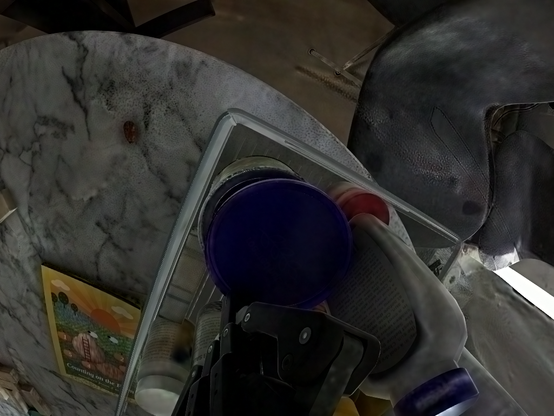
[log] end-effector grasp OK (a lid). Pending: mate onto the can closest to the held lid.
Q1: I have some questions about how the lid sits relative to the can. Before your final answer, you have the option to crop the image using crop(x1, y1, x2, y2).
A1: crop(150, 120, 400, 370)
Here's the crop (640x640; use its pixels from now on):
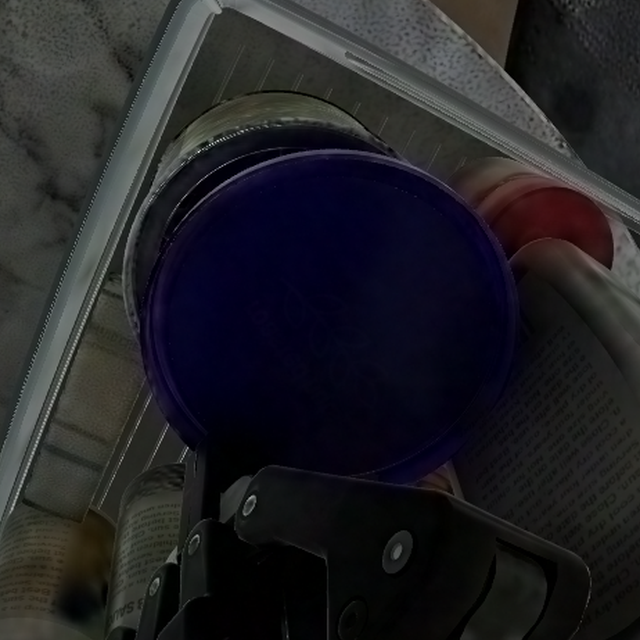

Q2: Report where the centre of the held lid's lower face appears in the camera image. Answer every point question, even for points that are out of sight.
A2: [330, 332]

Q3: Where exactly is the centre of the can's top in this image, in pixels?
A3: [292, 287]

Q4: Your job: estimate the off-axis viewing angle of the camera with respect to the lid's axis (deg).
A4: 24°

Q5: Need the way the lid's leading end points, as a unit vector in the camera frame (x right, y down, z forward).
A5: [-0.07, -0.26, 0.96]

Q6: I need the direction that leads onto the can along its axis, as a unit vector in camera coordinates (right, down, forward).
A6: [-0.14, -0.29, 0.95]

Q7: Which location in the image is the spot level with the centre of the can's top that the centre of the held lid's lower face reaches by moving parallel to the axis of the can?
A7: [320, 302]

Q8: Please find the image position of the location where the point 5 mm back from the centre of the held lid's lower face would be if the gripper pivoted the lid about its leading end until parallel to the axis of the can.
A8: [333, 341]

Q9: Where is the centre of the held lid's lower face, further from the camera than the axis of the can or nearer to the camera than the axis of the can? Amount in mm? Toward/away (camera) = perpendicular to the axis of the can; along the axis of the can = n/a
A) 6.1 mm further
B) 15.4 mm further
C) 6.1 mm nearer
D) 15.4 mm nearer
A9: A

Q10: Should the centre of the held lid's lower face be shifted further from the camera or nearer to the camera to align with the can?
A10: nearer

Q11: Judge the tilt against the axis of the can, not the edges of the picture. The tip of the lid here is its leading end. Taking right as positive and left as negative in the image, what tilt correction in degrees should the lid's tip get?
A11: -3°

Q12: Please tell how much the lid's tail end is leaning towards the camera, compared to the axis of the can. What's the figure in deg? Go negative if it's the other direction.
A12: 3

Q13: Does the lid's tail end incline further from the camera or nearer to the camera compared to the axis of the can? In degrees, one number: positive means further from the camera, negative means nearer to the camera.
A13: -3
